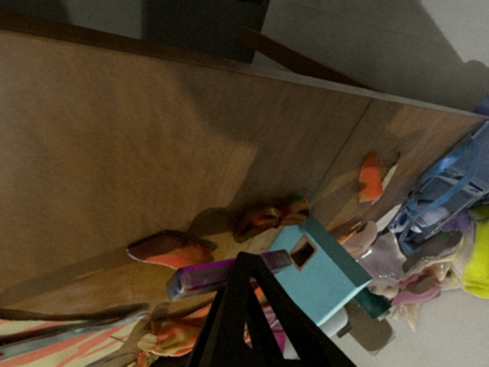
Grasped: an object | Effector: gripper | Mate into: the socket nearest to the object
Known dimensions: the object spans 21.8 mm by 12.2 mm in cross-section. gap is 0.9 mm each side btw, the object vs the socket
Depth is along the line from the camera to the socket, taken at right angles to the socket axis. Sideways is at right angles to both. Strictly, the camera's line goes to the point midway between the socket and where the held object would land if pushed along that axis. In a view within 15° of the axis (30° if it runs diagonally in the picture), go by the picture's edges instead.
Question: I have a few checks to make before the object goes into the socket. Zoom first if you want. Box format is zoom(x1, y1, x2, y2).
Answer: zoom(220, 187, 400, 367)
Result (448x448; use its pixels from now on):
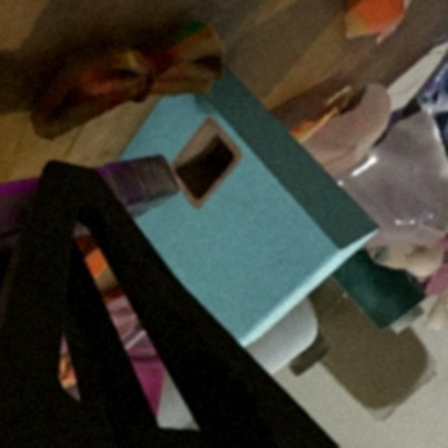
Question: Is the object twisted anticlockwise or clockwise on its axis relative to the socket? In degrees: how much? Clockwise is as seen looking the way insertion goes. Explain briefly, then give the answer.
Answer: Across its leading end, its midline runs from (143, 167) to (161, 206)
Matched to the socket, that would run from (141, 170) to (164, 204)
So it's rolled about 13° clockwise
So: clockwise, 13°
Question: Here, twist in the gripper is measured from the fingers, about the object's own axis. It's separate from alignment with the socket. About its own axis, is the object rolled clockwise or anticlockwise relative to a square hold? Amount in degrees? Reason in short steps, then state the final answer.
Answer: Across its leading end, its midline runs from (143, 167) to (161, 206)
Square in the fingers, that would run from (141, 169) to (164, 204)
So it's rolled about 11° clockwise
So: clockwise, 11°
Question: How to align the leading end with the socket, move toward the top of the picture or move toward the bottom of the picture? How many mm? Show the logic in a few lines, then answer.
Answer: Leading end at (152, 186), socket at (203, 163)
Gap along the axis ≈ 29.7 mm
Pushed straight in, it lands at (212, 170)
Its miss has a component of 9.0 px toward the bottom of the picture
Scale that way ≈ 3.22 px/mm
Offset = 9.0 / 3.22 = 2.8 mm
So: up, 2.8 mm
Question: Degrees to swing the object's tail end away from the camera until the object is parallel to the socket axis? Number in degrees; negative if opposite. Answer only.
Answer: -1
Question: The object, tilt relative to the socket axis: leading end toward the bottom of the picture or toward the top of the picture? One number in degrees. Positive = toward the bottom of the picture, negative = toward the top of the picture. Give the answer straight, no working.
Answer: 2
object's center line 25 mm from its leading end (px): (89, 200)
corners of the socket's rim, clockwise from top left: (208, 123), (237, 156), (197, 203), (172, 169)
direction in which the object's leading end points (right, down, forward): [0.78, 0.06, 0.62]
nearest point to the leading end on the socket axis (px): (143, 178)
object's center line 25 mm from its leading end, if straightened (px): (91, 203)
